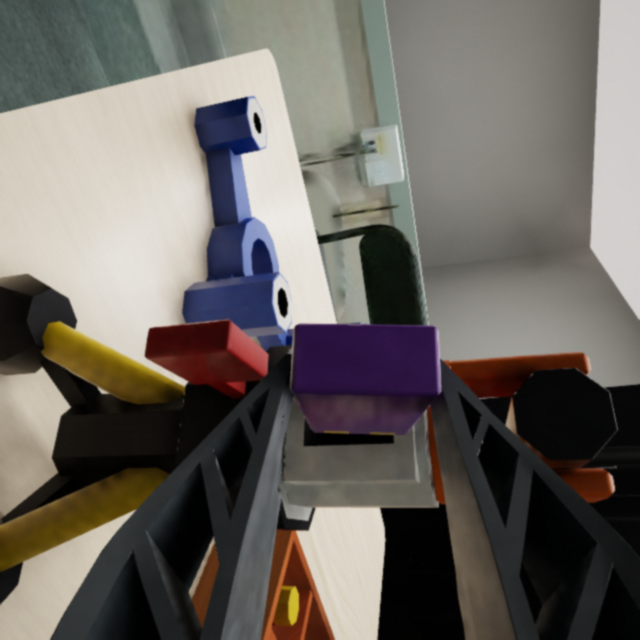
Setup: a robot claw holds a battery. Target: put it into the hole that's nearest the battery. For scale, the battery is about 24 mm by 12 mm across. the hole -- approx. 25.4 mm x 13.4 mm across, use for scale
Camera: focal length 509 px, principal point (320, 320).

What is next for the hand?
Swing the battery's tail end 13° to the left and 3° toward the top of the picture, pivoting on its leading end. Move the battery 0.6 cm to the left. Then guide it straight in.
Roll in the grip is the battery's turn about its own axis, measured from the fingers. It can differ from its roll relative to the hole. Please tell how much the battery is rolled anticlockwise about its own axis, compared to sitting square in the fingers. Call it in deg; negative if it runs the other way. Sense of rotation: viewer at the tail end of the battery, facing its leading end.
0
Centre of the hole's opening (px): (347, 420)
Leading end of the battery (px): (359, 410)
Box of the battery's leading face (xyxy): [310, 385, 408, 435]
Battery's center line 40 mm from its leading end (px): (363, 371)
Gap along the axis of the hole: 1.3 cm
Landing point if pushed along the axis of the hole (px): (369, 420)
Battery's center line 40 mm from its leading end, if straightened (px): (313, 360)
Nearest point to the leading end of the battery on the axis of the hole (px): (335, 410)
